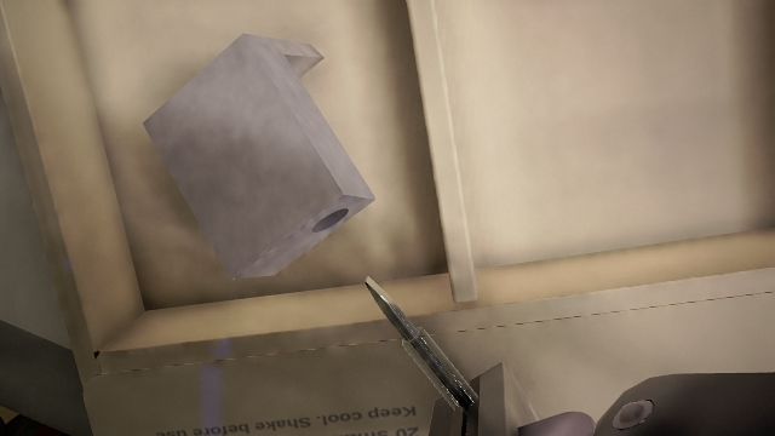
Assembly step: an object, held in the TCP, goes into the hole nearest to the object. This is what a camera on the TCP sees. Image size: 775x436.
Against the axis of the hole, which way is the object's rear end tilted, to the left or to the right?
right
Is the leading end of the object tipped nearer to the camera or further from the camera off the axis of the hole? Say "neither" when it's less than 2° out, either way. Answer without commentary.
nearer
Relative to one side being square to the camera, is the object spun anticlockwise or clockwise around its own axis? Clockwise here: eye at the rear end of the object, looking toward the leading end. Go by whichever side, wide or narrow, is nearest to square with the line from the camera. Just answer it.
anticlockwise
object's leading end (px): (366, 279)
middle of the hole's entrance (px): (330, 220)
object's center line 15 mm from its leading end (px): (418, 344)
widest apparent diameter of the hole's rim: 42 px
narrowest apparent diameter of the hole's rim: 11 px
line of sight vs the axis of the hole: 75°
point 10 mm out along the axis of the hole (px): (360, 269)
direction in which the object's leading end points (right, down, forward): [-0.60, -0.77, -0.22]
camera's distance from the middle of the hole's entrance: 11.9 cm
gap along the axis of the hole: 12.0 mm
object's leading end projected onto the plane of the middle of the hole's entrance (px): (330, 220)
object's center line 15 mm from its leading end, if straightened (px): (413, 356)
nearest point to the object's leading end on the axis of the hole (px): (366, 279)
